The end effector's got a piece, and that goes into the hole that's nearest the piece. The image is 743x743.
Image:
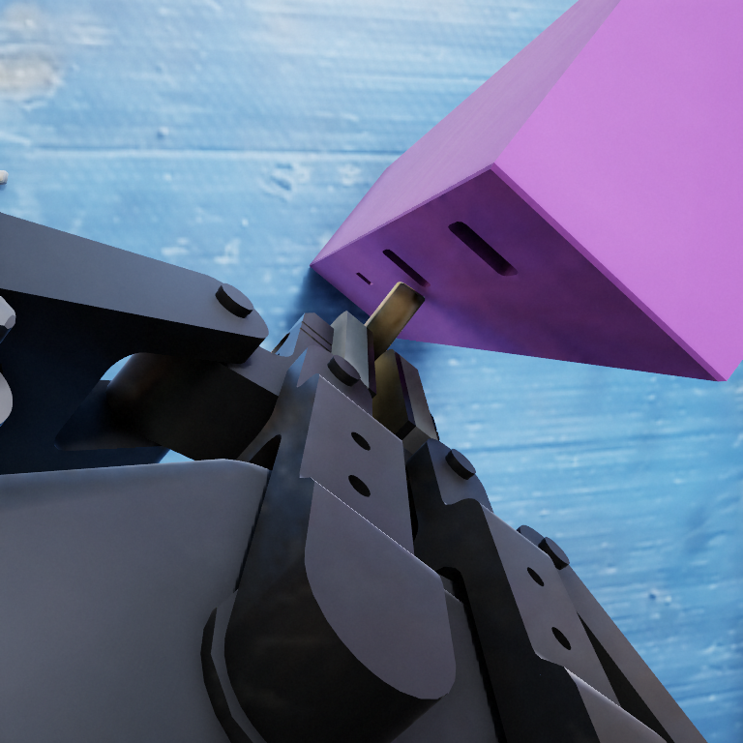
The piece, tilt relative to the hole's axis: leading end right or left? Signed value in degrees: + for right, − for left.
0
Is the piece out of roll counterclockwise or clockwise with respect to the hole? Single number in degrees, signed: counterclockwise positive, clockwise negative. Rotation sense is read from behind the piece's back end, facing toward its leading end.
-8
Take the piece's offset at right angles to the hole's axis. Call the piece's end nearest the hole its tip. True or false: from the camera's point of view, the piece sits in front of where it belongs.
False
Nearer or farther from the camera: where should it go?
nearer
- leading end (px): (413, 288)
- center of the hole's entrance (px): (406, 268)
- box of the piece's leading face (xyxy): [400, 277, 427, 298]
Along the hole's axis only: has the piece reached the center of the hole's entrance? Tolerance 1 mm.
yes
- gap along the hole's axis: 0 mm
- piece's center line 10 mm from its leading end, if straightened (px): (385, 324)
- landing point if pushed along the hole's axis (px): (415, 286)
